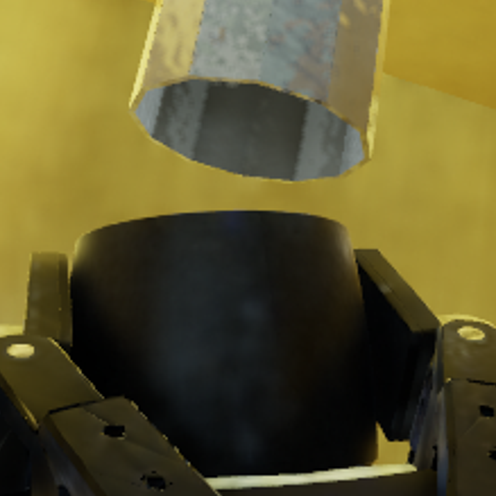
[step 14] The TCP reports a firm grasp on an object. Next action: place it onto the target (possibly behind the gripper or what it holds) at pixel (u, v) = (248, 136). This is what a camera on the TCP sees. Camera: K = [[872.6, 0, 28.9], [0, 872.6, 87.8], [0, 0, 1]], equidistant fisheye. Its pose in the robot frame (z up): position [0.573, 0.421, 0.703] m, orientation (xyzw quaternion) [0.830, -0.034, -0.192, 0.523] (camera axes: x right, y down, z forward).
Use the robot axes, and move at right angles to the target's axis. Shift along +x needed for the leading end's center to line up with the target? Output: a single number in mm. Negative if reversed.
+1.9
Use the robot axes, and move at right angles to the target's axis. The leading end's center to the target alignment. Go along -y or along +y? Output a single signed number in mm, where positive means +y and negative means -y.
-5.4
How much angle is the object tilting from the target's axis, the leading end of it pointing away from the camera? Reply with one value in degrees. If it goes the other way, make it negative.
-5
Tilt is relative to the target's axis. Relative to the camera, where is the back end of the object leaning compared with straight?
Away from the camera
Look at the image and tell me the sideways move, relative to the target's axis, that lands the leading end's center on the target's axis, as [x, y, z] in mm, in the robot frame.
[1.9, -5.4, 0.0]
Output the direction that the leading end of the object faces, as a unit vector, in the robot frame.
[-0.25, 0.12, -0.96]
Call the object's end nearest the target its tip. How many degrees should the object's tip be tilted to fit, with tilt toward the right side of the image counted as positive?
15°
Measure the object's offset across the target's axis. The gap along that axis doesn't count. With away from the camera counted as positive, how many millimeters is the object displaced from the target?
-5.1 mm
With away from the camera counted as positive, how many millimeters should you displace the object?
5.1 mm
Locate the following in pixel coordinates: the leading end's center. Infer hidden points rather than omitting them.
(212, 238)
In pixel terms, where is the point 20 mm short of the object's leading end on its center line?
(215, 346)
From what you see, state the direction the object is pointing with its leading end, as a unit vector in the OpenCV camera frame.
[0.01, -0.94, 0.35]
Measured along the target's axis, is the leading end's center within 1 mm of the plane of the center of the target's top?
No
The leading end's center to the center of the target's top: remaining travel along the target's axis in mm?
23.9 mm
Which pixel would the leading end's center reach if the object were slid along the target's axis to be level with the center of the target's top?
(237, 123)
